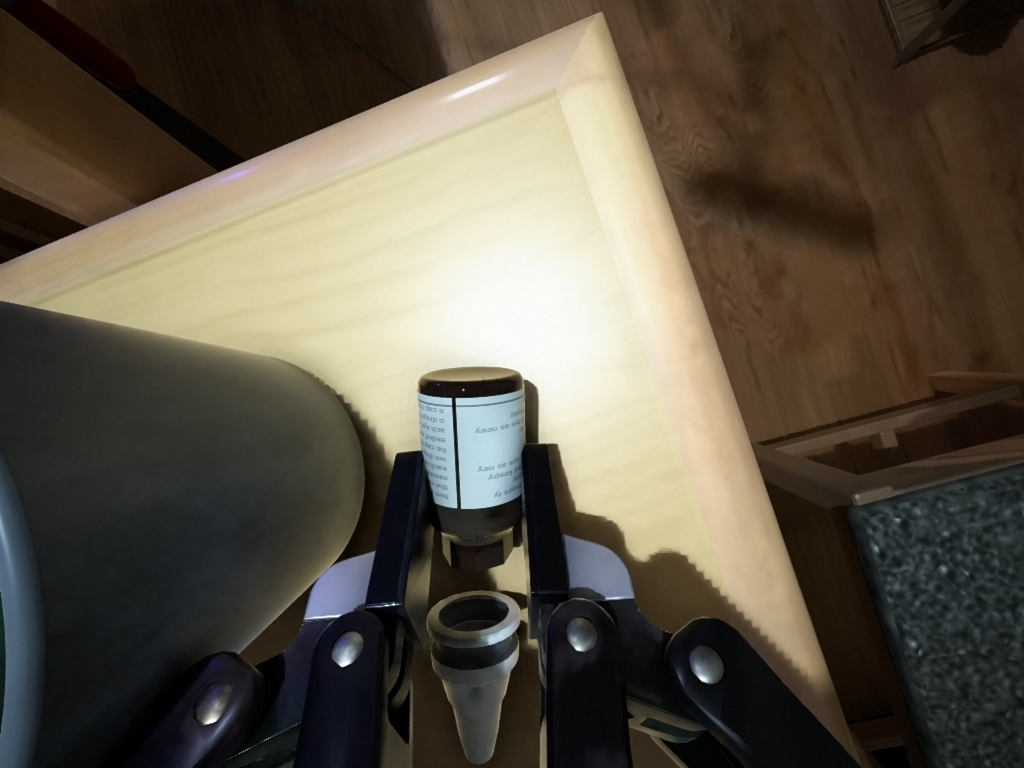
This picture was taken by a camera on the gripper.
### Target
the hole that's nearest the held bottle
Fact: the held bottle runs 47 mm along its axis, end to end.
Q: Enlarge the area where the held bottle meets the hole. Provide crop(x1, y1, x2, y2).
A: crop(250, 330, 680, 760)
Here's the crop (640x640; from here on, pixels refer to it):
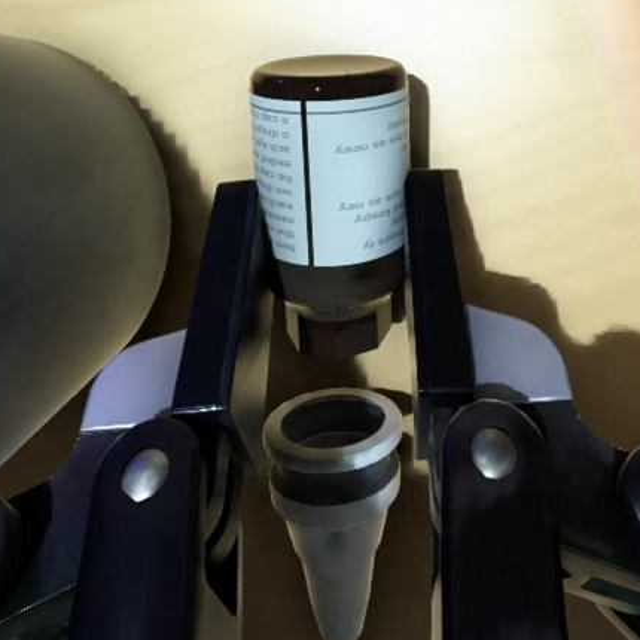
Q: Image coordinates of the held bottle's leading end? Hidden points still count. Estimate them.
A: x=339, y=329
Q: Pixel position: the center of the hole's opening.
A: x=333, y=419
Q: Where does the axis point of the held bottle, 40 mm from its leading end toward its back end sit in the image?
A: x=329, y=107
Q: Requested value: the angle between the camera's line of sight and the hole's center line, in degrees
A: 63°
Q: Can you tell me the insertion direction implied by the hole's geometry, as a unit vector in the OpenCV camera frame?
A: [0.04, 1.00, -0.01]
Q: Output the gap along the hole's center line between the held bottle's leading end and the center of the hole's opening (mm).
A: 17.0 mm
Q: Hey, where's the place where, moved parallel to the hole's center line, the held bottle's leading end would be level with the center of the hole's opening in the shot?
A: x=343, y=426
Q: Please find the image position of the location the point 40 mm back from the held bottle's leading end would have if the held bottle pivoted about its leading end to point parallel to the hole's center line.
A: x=330, y=101
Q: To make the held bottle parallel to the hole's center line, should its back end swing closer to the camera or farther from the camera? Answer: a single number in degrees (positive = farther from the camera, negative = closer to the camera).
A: 11
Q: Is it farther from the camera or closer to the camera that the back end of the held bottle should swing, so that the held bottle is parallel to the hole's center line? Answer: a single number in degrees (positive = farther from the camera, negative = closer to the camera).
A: 11
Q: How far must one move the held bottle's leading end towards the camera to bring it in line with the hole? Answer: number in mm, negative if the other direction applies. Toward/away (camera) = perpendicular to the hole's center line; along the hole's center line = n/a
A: -2.7
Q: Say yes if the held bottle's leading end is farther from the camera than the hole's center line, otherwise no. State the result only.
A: no
